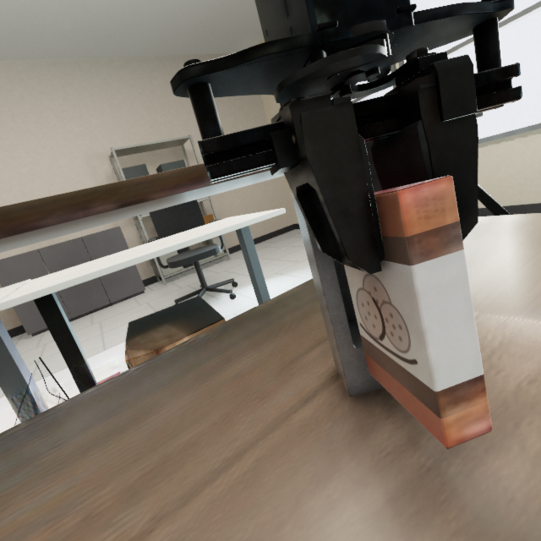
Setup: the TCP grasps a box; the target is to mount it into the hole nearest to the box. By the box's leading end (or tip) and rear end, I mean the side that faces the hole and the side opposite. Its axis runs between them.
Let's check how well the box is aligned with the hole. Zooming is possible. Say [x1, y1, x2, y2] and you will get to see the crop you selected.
[210, 80, 510, 380]
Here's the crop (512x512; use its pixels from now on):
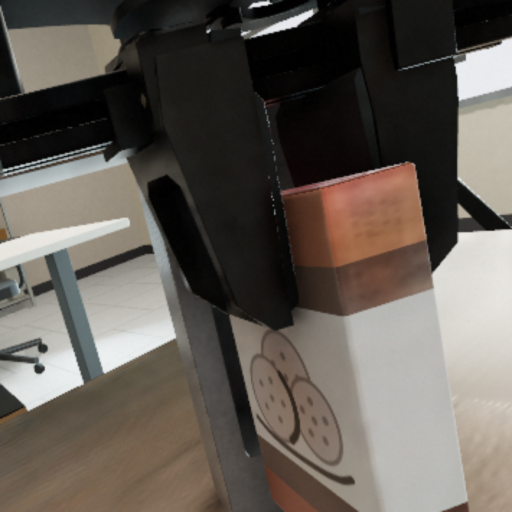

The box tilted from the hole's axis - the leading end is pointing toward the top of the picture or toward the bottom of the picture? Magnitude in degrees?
Down, 6°

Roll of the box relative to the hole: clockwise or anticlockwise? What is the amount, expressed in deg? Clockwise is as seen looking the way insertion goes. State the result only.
Clockwise, 1°

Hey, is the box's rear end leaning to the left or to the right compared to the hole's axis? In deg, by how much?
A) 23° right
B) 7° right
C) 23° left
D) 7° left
B

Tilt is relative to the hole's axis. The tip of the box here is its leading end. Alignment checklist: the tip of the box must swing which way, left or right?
right

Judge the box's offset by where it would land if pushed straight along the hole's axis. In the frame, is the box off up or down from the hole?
down

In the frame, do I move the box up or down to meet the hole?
up

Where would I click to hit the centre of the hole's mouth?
[248, 328]

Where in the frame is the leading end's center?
[269, 356]

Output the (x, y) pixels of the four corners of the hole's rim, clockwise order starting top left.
[184, 196], [249, 177], [303, 443], [246, 459]

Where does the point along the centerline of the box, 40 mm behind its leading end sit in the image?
[381, 403]

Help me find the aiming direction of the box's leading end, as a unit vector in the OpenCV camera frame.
[-0.16, -0.14, 0.98]

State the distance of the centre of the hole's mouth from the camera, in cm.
14.4 cm

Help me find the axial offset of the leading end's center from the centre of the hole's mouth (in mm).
14.4 mm

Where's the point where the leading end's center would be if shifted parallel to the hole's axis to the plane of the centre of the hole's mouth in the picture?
[250, 339]

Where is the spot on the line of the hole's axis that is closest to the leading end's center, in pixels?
[266, 343]
